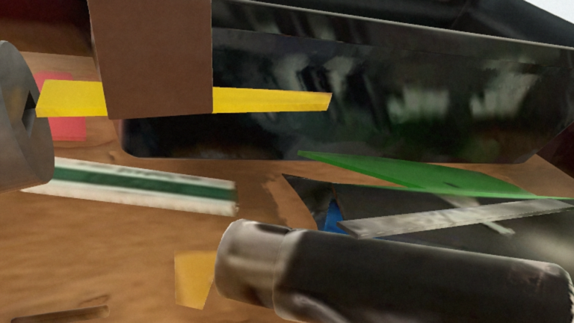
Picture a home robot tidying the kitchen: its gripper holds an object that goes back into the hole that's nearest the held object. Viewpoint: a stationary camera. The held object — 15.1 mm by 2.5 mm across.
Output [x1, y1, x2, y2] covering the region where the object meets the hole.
[0, 20, 140, 160]
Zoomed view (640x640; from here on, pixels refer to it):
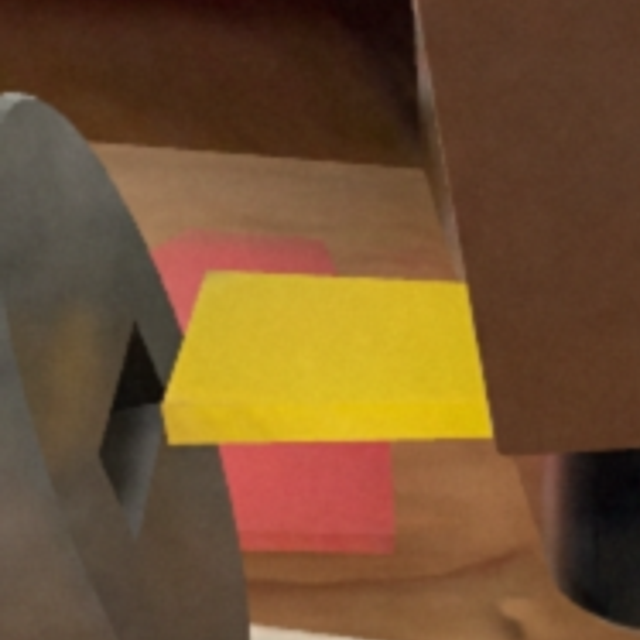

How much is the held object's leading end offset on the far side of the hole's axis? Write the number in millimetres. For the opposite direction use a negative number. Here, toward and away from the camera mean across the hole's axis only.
-1.5

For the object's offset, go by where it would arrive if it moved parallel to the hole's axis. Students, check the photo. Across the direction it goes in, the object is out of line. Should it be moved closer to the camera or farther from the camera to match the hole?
Farther

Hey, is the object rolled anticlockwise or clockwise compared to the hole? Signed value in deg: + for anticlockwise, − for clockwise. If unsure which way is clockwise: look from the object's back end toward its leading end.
7

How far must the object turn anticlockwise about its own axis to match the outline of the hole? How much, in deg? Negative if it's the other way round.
-7

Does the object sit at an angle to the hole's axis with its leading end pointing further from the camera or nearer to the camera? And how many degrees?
0°
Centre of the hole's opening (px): (135, 426)
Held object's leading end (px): (187, 353)
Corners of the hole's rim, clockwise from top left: (134, 319), (168, 400), (136, 542), (98, 455)
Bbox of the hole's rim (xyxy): [98, 319, 168, 542]
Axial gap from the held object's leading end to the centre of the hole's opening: 4.3 mm
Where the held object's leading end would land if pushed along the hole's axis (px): (111, 368)
